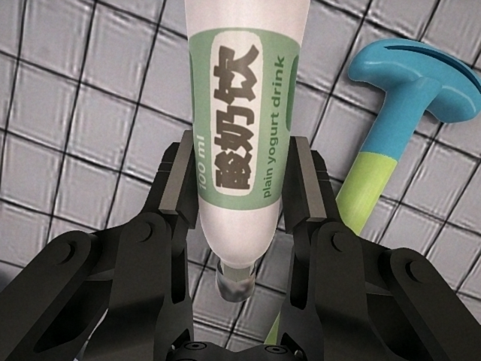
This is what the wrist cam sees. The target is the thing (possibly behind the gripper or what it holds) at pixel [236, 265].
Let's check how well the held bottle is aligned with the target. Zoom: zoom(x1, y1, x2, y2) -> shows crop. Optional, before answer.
zoom(200, 130, 390, 320)
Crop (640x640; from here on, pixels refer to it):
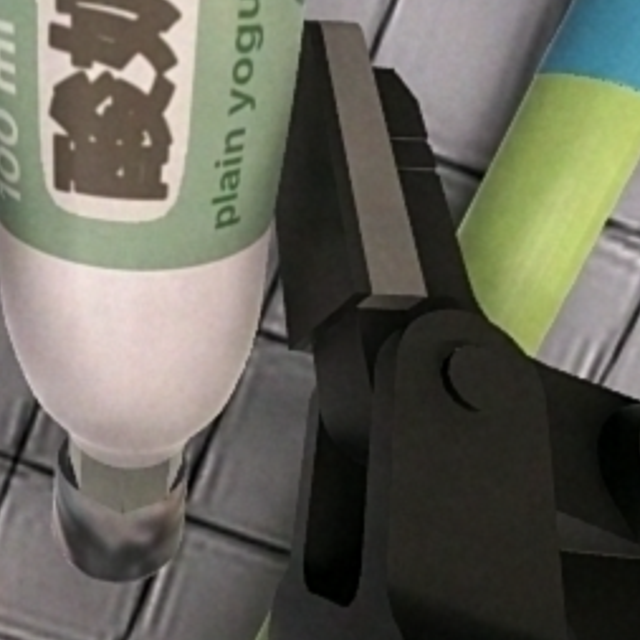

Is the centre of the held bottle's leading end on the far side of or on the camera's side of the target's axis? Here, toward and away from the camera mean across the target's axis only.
Camera's side

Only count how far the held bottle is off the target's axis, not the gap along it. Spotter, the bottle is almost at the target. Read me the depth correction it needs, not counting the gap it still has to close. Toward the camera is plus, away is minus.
-6 mm

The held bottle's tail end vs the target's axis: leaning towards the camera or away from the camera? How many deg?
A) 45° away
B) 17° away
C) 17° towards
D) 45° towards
C

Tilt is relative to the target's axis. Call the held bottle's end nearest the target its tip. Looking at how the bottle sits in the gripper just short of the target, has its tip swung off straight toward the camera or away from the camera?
Its tip has swung 17° away from the camera.

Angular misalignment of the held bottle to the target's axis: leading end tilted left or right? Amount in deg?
Right, 1°
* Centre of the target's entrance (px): (122, 457)
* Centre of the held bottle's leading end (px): (125, 459)
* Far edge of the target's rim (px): (124, 423)
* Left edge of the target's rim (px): (65, 453)
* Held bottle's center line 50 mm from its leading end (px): (137, 214)
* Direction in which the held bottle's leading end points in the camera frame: [-0.04, 0.91, 0.42]
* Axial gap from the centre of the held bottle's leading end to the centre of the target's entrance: 4 mm
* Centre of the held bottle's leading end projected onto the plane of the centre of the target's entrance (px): (124, 478)
